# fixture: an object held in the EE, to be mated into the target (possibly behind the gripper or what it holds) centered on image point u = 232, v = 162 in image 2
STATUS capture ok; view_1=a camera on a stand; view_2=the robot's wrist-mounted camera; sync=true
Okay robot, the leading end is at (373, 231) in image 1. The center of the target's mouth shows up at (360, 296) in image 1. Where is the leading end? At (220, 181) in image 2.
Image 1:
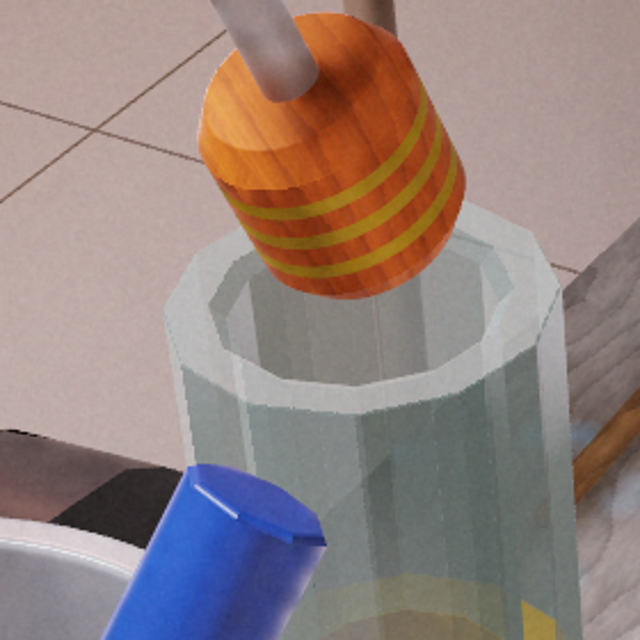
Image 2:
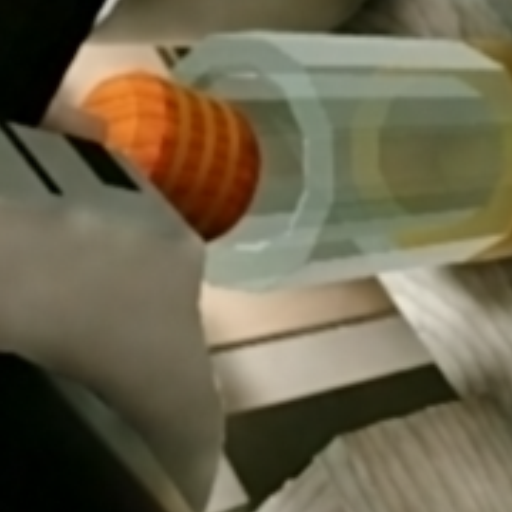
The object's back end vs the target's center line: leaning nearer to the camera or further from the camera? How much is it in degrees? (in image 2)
7° further

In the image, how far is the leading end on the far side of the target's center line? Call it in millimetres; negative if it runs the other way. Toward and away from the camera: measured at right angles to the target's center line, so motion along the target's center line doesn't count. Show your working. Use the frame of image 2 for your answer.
Image 2: leading end at (220, 181), target at (232, 162)
Image 1: leading end at (373, 231), target at (360, 296)
Let g be the gap along the axis, d the offset away from image 2's camera, and s the offset downward in image 2
s ≈ 3.2 mm
In image 2 it looks 2.2 mm out along the axis: 0.7 g + 0.71 d - 0.01 s = 2.2
In image 1 it looks 7.5 mm out along the axis: 0.83 g - 0.54 d + 0.14 s = 7.5
Solving: g = 6.4 mm, d = -3.2 mm
Answer: -3.2

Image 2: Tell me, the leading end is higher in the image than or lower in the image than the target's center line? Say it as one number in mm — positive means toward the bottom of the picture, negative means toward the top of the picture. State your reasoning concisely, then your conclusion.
Leading end at (220, 181), target at (232, 162)
Gap along the axis ≈ 6.4 mm
Pushed straight in, it lands at (246, 179)
Its miss has a component of 17.9 px toward the bottom of the picture
Scale that way ≈ 5.64 px/mm
Offset = 17.9 / 5.64 = 3.2 mm
Answer: 3.2

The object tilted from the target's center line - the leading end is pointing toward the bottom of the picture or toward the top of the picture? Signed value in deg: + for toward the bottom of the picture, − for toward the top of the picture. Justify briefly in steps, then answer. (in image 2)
Leading end at (220, 181)
30 mm back along its center line: (75, 129)
If it were straight, that would be at (83, 191)
The difference has a component of 62.4 px toward the top of the picture
At about 6.34 px/mm, that's 62.4 / 6.34 = 9.8 mm
Its back end leans asin(9.8 / 30) = 19° that way, so its leading end points toward the bottom of the picture
Answer: 19
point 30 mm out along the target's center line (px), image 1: (336, 75)
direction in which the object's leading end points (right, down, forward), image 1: [0.37, 0.60, 0.70]
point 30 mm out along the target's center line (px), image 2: (101, 170)
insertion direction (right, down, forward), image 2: [0.75, -0.04, 0.66]
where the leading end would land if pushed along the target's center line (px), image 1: (377, 276)
